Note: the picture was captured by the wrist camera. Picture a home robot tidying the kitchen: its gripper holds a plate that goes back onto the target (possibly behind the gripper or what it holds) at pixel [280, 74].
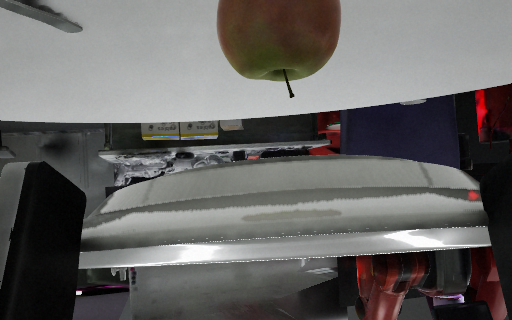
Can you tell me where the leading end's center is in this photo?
(283,190)
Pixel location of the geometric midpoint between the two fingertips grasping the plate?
(275,110)
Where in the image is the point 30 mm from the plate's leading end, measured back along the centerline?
(287,253)
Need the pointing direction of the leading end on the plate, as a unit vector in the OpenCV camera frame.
[-0.05, -0.97, 0.24]
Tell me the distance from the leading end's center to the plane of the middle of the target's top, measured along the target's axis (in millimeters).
62 mm
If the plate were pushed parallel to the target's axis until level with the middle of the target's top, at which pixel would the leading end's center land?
(274,65)
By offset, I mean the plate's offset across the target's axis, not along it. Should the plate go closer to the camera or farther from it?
Farther
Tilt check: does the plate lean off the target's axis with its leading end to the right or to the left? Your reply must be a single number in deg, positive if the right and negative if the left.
0
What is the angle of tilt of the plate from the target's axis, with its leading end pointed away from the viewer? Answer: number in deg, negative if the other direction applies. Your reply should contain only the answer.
12
